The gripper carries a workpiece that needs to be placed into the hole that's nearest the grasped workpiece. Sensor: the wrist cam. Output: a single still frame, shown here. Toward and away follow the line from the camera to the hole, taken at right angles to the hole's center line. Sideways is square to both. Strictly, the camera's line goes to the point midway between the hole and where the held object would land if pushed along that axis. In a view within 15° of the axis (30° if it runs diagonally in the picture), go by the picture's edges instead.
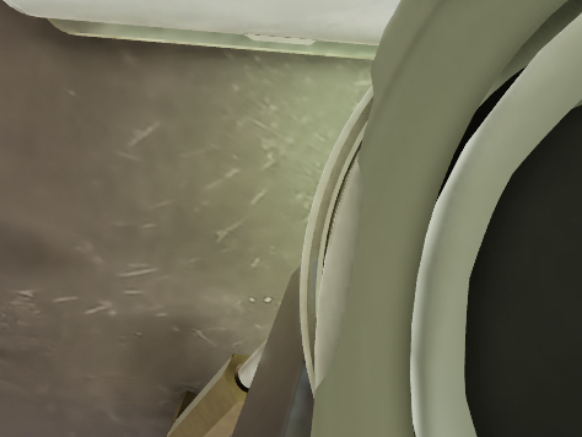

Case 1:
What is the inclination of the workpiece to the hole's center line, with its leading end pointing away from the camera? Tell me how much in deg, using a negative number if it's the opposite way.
-1

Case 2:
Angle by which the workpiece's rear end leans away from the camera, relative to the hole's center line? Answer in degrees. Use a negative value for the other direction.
1

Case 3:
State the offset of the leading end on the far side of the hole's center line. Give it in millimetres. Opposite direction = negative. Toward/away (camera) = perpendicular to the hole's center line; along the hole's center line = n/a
-4.6

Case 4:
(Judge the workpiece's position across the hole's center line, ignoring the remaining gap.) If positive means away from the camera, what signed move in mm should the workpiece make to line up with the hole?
+4.6 mm
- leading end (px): (249, 377)
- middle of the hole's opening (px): (248, 377)
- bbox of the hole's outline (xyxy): [234, 362, 263, 393]
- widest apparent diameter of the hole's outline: 33 px
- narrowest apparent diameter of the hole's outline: 26 px
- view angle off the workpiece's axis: 39 deg
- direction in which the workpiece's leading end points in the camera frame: [-0.53, 0.69, 0.50]
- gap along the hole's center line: 6.4 mm
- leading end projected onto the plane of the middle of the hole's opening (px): (240, 387)
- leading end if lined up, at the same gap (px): (258, 368)
